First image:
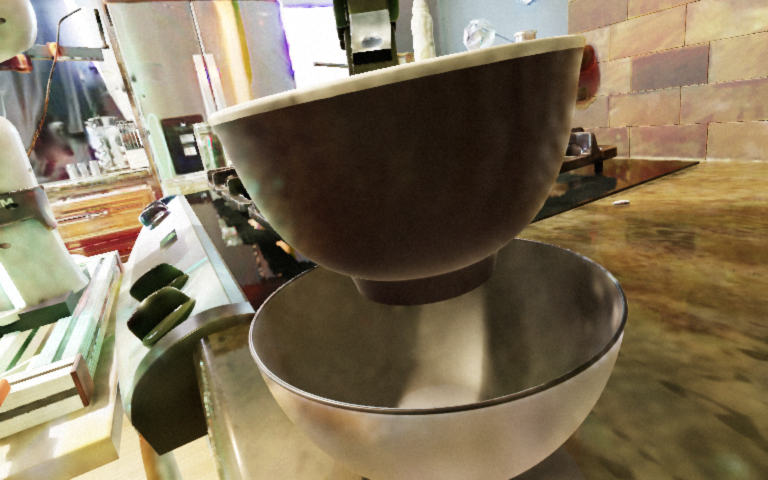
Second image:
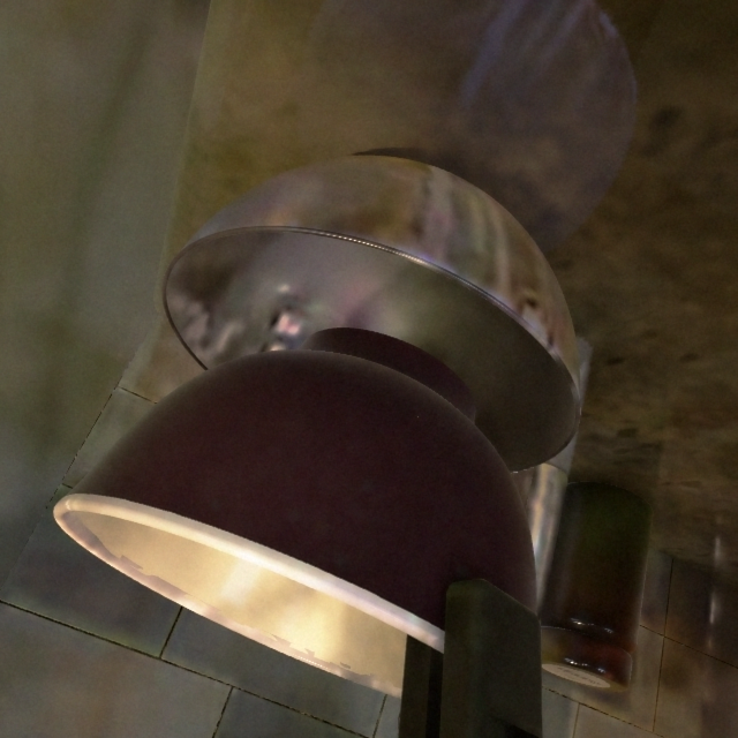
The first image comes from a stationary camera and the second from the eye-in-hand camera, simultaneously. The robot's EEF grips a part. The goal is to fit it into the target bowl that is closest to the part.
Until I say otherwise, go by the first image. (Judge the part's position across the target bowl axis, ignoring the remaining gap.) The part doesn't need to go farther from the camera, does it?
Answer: No, it doesn't.
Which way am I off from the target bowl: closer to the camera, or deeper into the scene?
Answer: Deeper into the scene.
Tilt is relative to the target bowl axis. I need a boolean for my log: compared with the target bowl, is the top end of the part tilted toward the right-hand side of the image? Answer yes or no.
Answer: no
